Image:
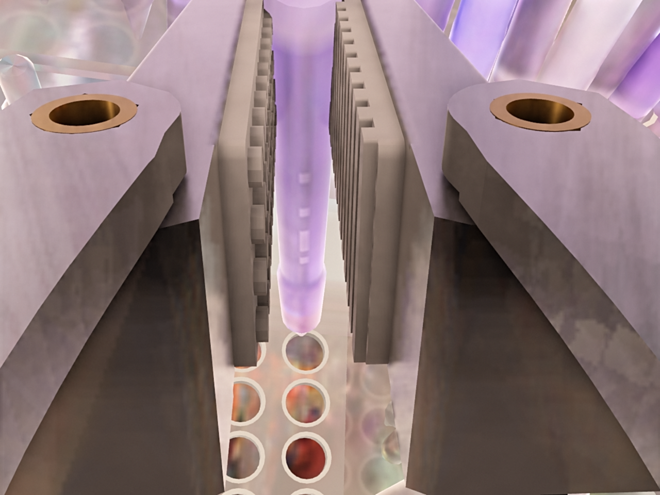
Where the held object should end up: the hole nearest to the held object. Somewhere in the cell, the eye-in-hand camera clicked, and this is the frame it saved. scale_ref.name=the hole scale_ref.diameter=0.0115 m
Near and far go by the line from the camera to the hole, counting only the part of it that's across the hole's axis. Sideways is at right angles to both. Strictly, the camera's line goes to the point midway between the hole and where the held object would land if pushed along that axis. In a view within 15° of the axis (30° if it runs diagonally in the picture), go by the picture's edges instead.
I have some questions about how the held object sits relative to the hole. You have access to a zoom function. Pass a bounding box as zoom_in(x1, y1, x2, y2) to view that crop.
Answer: zoom_in(240, 280, 360, 400)
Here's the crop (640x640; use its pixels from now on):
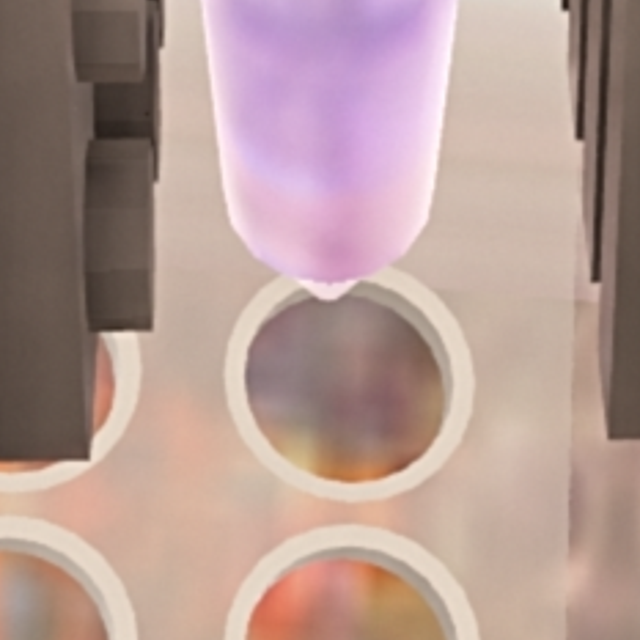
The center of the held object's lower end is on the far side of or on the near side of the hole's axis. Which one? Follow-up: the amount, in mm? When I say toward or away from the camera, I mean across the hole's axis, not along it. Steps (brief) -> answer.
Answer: Lower end at (328, 288), hole at (350, 378)
Gap along the axis ≈ 6.3 mm
Pushed straight in, it lands at (310, 324)
Its miss has a component of 30.1 px to the far side
Scale that way ≈ 17.44 px/mm
Offset = 30.1 / 17.44 = 1.7 mm
Final answer: Far side, 1.7 mm
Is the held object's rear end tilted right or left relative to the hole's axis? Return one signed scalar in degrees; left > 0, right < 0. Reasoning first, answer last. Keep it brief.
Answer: Lower end at (328, 288)
30 mm back along its center line: (329, 80)
If it were straight, that would be at (425, 84)
The difference has a component of 87.7 px left
At about 21.57 px/mm, that's 87.7 / 21.57 = 4.1 mm
Its rear end leans asin(4.1 / 30) = 8° that way, so its lower end points right
Final answer: 8
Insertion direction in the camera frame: [-0.18, 0.42, 0.89]
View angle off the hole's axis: 19°
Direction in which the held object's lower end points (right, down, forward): [-0.04, 0.43, 0.90]
